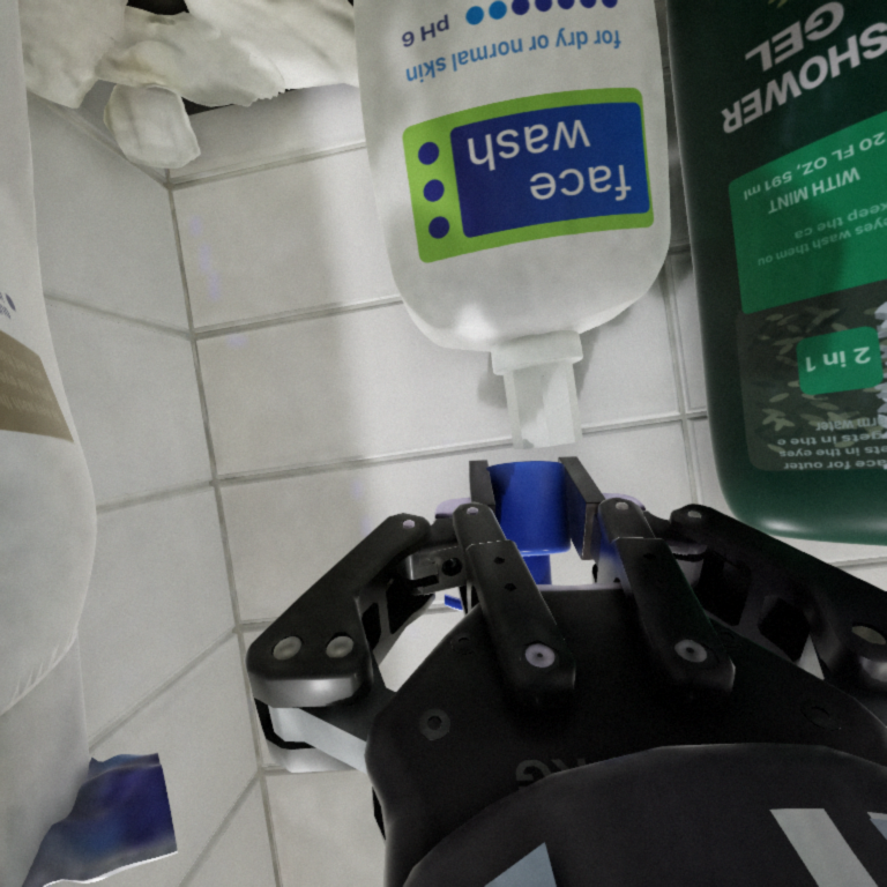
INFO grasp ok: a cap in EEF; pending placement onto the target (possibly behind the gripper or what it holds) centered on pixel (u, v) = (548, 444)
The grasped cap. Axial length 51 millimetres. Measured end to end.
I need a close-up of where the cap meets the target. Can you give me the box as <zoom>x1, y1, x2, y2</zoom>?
<zoom>430, 410, 610, 590</zoom>
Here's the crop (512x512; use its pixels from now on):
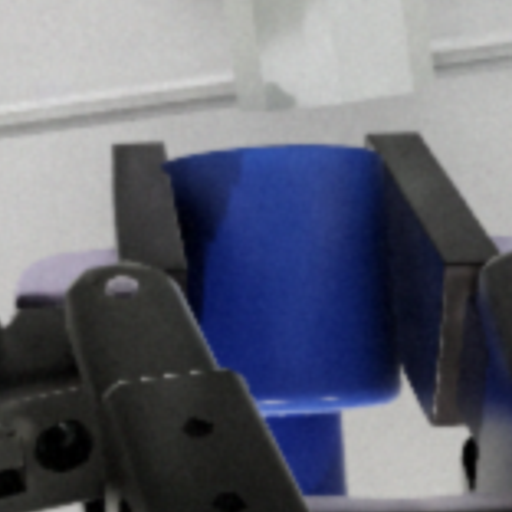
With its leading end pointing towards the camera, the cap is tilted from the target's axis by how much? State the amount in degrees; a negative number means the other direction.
-14.1
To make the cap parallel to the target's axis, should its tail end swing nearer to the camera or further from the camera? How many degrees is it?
14.1 degrees further
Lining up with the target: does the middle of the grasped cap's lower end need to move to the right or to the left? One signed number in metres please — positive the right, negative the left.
0.010
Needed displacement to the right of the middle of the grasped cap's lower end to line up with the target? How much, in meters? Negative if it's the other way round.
0.010
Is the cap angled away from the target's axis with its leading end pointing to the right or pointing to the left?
Right
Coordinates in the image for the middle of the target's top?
(336, 98)
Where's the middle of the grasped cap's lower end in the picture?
(266, 163)
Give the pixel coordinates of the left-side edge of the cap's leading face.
(151, 170)
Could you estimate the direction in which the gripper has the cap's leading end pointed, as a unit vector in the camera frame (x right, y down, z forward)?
[-0.03, -0.98, 0.21]
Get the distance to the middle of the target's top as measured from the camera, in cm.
17.2 cm
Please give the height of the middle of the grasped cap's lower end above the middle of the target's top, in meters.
0.007
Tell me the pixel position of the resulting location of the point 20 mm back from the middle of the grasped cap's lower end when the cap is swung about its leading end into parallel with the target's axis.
(287, 312)
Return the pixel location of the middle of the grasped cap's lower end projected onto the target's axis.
(344, 153)
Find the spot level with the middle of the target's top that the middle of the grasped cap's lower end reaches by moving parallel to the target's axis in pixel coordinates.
(259, 108)
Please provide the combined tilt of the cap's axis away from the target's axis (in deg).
14.5
